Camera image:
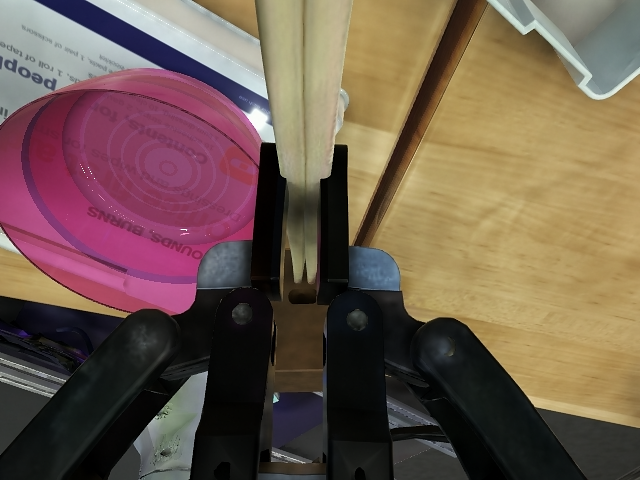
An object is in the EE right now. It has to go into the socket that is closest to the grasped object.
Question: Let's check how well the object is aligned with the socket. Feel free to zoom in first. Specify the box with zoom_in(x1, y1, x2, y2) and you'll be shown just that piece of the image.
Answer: zoom_in(260, 210, 380, 330)
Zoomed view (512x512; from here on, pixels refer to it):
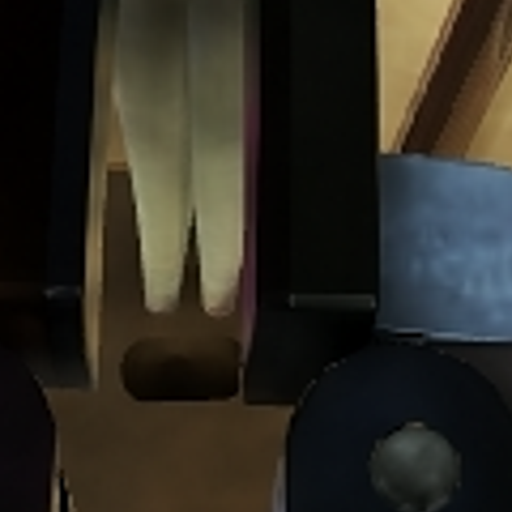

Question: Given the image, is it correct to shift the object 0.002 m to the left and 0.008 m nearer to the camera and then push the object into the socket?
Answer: Not yet. Tilt the object's back end 17.6° further from the camera, pivoting on its leading end. Then make that move, and guide it straight in.

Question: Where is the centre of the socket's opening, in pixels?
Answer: (184, 368)

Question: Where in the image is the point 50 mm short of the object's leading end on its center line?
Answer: (192, 202)

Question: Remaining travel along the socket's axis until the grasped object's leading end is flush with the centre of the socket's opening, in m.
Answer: 0.002 m

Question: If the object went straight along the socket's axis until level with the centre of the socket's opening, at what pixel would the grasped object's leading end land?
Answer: (191, 310)

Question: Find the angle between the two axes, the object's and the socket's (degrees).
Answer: 17.6°
